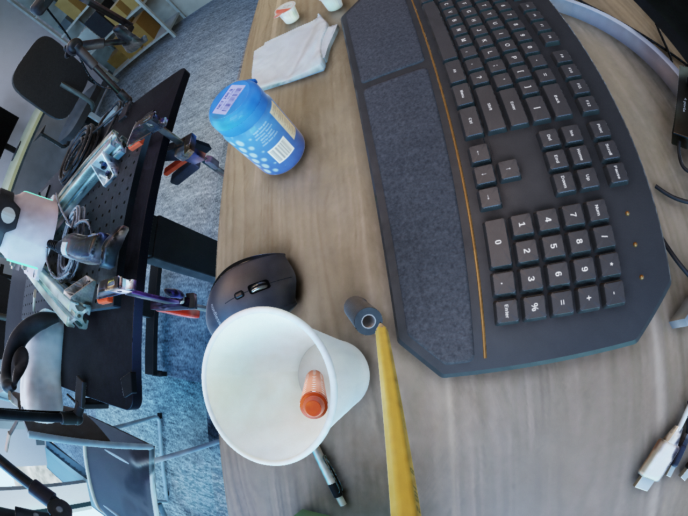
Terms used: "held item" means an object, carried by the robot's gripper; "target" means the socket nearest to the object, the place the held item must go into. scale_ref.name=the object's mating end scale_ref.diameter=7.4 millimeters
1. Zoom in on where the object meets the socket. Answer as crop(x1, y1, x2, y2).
crop(320, 280, 420, 380)
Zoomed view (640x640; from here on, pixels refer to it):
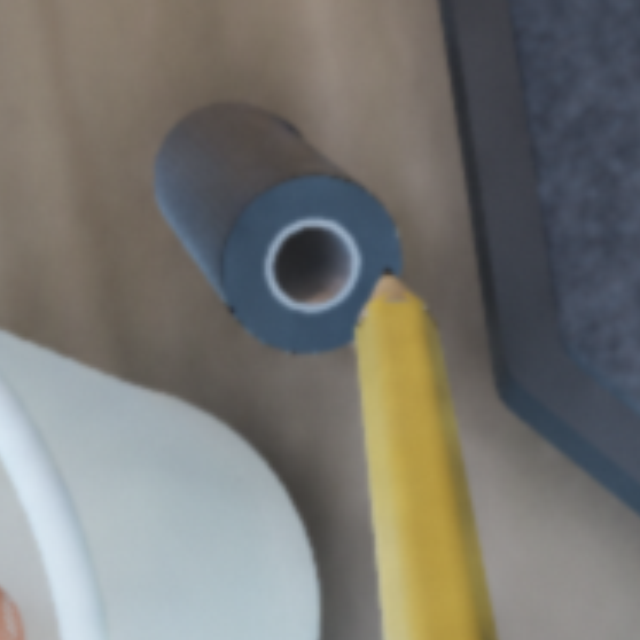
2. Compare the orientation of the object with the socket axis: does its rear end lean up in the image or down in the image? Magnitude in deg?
7° down
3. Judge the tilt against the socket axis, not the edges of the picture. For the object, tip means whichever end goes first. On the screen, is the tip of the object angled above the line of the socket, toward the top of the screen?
Yes
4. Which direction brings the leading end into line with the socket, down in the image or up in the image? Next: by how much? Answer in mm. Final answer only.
1.1 mm down
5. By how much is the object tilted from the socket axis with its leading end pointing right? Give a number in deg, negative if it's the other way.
11
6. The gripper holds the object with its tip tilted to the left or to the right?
The tip is tilted to the right.
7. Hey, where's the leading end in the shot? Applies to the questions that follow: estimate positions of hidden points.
(387, 270)
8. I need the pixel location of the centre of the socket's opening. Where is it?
(312, 265)
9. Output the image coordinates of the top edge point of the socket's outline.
(313, 225)
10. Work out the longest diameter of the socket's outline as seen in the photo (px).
82
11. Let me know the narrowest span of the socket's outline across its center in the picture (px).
77
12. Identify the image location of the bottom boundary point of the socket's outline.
(312, 305)
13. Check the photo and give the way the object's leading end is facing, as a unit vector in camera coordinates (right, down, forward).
[0.05, -0.16, 0.99]
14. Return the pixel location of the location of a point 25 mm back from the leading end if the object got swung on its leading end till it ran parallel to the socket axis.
(456, 333)
